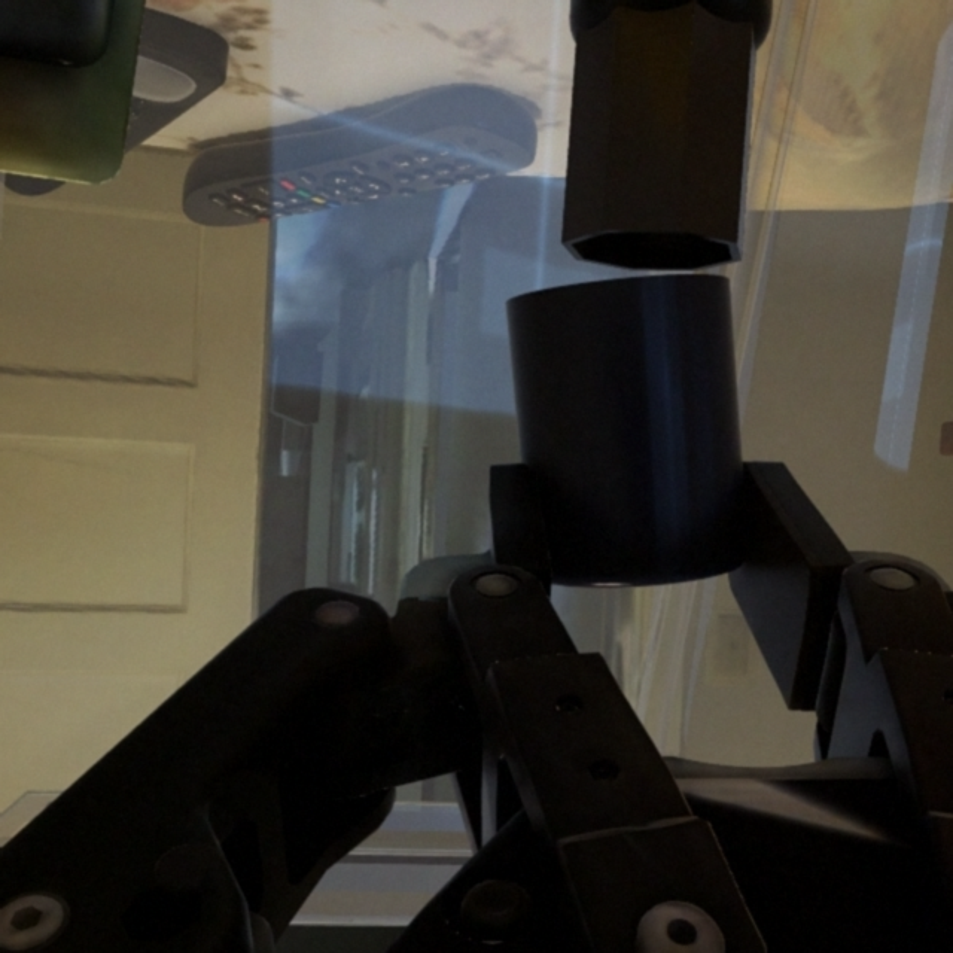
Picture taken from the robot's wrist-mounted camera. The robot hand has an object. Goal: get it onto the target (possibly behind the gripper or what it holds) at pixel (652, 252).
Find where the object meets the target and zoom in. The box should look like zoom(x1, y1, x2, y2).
zoom(373, 80, 953, 660)
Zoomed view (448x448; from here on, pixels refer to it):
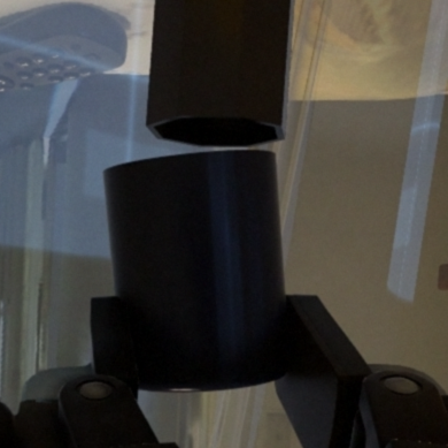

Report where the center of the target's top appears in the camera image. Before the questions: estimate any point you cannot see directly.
[215, 132]

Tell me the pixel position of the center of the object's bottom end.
[187, 163]

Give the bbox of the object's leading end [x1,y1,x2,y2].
[102, 149, 275, 175]

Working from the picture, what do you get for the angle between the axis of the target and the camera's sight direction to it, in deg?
77

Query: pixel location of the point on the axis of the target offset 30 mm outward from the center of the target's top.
[205, 279]

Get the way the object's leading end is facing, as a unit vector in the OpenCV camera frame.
[-0.09, -0.99, -0.05]

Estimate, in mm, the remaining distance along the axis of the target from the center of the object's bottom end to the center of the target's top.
7.0 mm

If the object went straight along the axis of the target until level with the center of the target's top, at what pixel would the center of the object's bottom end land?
[190, 128]

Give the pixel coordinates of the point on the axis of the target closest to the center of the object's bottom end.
[213, 167]

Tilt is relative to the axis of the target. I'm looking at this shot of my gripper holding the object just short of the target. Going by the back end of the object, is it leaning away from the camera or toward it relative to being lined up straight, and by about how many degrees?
Away from the camera, 5°

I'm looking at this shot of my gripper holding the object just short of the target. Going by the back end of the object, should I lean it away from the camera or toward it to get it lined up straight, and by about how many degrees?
Toward the camera, 5°

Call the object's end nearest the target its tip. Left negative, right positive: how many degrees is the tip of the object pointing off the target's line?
-9°

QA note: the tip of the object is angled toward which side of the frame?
Left

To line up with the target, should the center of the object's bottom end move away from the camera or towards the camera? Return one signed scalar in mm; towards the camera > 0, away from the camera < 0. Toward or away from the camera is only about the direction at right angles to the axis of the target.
-2.9

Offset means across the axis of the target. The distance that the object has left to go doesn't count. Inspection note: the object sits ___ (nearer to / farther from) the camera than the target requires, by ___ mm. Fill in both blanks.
Nearer to, 2.9 mm
